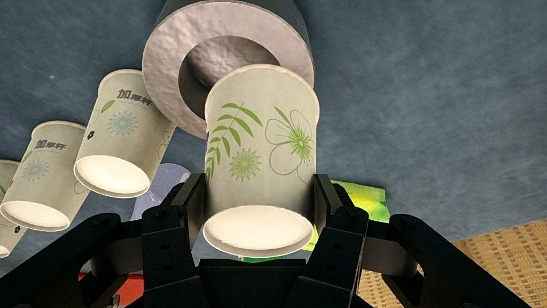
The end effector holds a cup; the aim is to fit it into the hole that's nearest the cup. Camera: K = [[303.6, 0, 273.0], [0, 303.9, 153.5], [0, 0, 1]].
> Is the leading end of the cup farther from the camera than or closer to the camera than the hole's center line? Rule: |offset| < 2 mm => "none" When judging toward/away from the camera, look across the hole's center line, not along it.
none
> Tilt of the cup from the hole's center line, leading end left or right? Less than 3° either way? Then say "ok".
ok
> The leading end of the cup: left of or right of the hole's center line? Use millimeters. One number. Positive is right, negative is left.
20.6
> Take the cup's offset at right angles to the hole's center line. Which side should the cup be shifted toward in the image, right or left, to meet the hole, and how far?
Left, 20.6 mm
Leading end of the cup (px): (260, 113)
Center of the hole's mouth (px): (231, 87)
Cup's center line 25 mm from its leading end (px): (259, 141)
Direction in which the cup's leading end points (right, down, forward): [-0.01, -0.75, 0.66]
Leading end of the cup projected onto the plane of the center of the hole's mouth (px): (260, 90)
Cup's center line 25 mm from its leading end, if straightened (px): (260, 141)
